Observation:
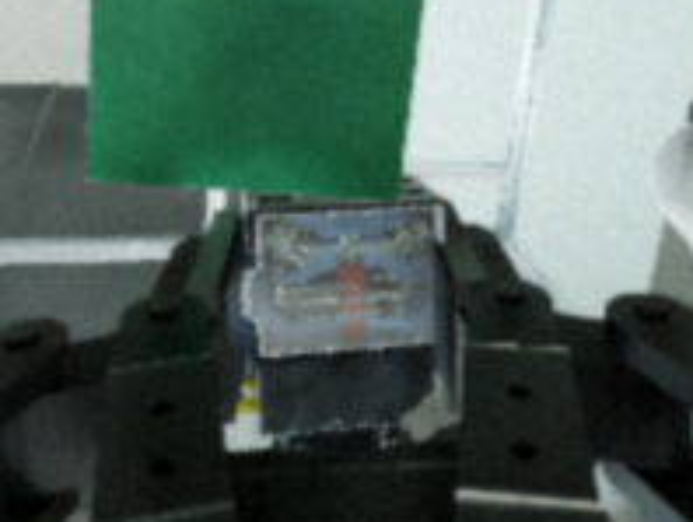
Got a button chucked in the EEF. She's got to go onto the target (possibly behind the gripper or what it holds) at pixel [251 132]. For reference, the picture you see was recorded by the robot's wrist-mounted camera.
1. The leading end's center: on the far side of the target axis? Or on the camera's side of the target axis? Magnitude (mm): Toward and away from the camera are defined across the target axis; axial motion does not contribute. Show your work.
Leading end at (339, 189), target at (251, 132)
Gap along the axis ≈ 9.2 mm
Pushed straight on, it lands at (344, 142)
Its miss has a component of 1.2 px towards the camera
Scale that way ≈ 2.07 px/mm
Offset = 1.2 / 2.07 = 0.6 mm
Answer: camera's side, 0.6 mm
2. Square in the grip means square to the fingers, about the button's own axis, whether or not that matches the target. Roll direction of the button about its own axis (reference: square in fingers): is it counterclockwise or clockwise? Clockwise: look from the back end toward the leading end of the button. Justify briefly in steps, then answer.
Across its leading end, its midline runs from (243, 194) to (432, 184)
Square in the fingers, that would run from (244, 191) to (434, 186)
So it's rolled about 7° clockwise
Answer: clockwise
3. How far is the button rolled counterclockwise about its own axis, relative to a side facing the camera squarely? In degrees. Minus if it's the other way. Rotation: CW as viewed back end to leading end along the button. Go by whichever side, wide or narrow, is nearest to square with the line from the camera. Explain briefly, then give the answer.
Across its leading end, its midline runs from (243, 194) to (432, 184)
Square to the camera, that would run from (244, 191) to (434, 187)
So it's rolled about 8° clockwise
Answer: -8
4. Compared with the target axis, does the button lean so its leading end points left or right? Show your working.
Leading end at (339, 189)
30 mm back along its center line: (343, 352)
If it were straight, that would be at (324, 331)
The difference has a component of 18.7 px right
At about 5.29 px/mm, that's 18.7 / 5.29 = 3.5 mm
Its back end leans asin(3.5 / 30) = 7° that way, so its leading end points left
Answer: left
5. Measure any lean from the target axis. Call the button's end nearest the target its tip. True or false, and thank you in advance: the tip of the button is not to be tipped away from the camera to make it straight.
True
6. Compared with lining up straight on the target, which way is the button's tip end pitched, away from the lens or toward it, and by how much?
Away from the lens, 14°
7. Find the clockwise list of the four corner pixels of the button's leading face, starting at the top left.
(242, 180), (415, 171), (452, 199), (245, 211)
